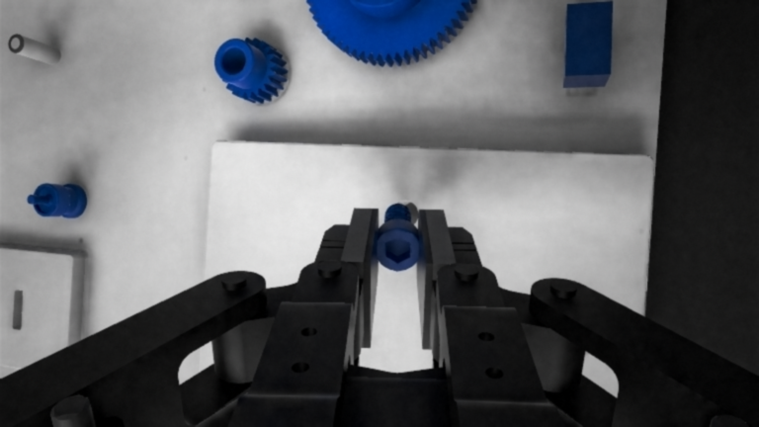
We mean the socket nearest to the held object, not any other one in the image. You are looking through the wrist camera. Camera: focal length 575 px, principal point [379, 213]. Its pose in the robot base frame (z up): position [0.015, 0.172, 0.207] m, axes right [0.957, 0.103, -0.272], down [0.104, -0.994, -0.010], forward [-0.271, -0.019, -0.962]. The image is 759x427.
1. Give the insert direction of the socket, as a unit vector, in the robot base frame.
[0.00, 0.00, -1.00]

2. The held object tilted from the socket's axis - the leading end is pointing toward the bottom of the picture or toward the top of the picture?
Up

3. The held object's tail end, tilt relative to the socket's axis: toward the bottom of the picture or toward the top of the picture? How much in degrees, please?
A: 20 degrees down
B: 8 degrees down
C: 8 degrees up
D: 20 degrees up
A

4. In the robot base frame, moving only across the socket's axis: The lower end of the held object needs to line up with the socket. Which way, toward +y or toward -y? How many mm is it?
0 mm

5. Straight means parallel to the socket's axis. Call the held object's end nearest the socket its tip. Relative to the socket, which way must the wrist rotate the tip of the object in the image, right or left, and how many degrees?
Right, 13 degrees

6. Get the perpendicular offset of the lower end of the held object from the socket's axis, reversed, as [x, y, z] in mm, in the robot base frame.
[0.0, 0.3, 0.0]

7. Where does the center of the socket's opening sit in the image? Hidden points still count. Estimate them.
[404, 214]

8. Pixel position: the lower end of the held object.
[397, 215]

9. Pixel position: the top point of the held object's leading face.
[397, 202]

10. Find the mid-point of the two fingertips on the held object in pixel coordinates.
[397, 251]

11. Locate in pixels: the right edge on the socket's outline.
[418, 214]

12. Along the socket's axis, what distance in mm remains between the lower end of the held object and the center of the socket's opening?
Can't tell exactly from nearly end-on: probably 0 to 16 mm. A side view would help.

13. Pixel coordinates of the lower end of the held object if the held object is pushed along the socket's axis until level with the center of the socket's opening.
[404, 215]
